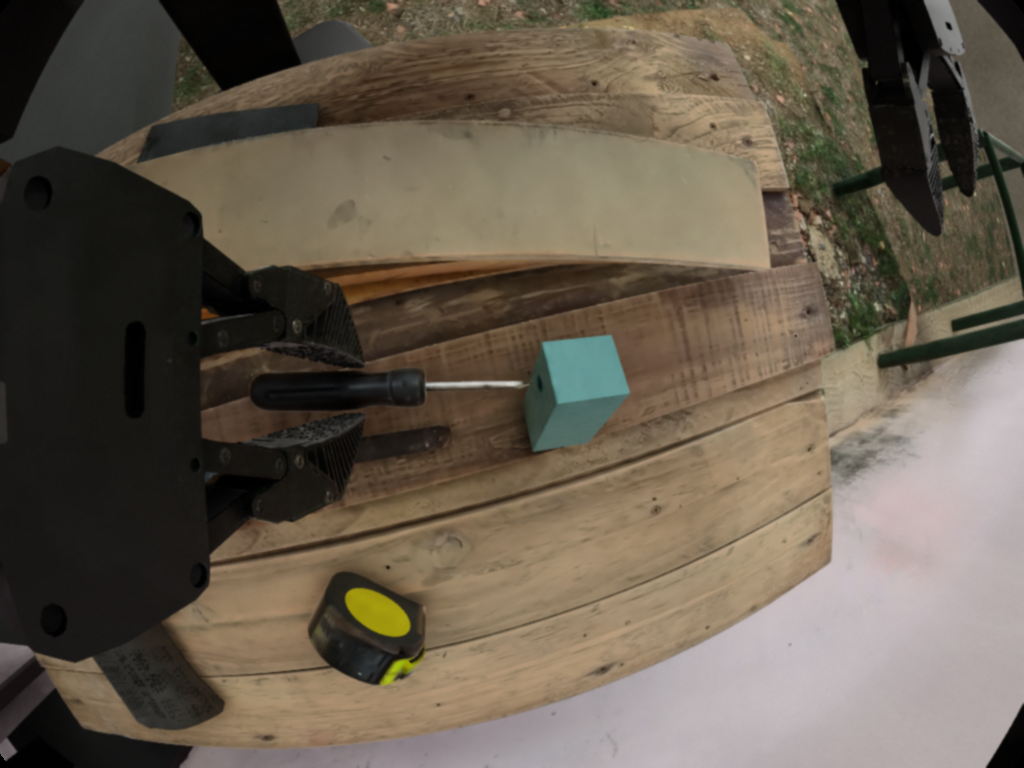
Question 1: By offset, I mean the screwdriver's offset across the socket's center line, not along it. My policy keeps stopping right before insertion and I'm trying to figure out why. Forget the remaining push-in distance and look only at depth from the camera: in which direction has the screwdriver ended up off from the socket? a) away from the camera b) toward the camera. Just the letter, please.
a
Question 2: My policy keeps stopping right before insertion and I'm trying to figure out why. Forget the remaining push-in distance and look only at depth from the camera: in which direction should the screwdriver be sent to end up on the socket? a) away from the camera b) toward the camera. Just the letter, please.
b
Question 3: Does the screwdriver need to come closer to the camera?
Yes.
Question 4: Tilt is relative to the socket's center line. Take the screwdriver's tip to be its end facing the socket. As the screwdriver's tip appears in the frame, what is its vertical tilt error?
Tip tilted down
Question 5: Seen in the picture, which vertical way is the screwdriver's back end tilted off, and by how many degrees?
Up, 6.1°
